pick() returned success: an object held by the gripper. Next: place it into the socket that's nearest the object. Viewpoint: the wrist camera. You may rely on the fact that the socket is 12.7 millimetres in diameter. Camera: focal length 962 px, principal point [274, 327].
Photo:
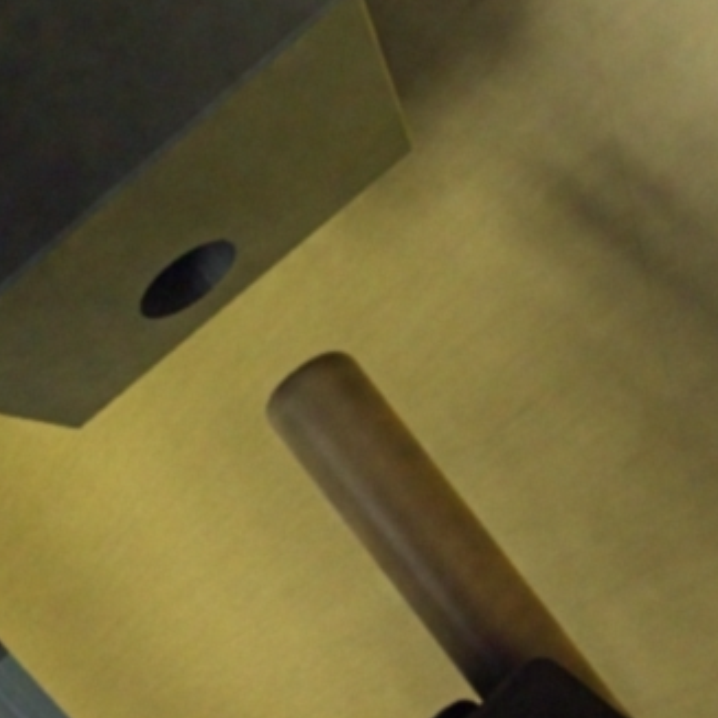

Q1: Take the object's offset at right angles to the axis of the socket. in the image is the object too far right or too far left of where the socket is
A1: too far right

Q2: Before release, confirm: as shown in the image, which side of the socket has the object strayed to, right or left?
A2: Right

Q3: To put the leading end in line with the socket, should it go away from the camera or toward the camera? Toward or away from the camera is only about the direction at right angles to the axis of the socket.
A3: Toward

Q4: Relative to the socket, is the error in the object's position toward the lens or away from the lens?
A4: Away from the lens
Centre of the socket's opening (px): [188, 280]
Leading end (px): [300, 376]
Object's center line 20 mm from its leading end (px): [413, 521]
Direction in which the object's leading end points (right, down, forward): [-0.59, -0.75, 0.31]
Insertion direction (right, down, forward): [-0.59, -0.75, 0.31]
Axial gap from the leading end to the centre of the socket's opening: 15 mm
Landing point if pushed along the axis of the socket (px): [225, 279]
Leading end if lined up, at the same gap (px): [267, 383]
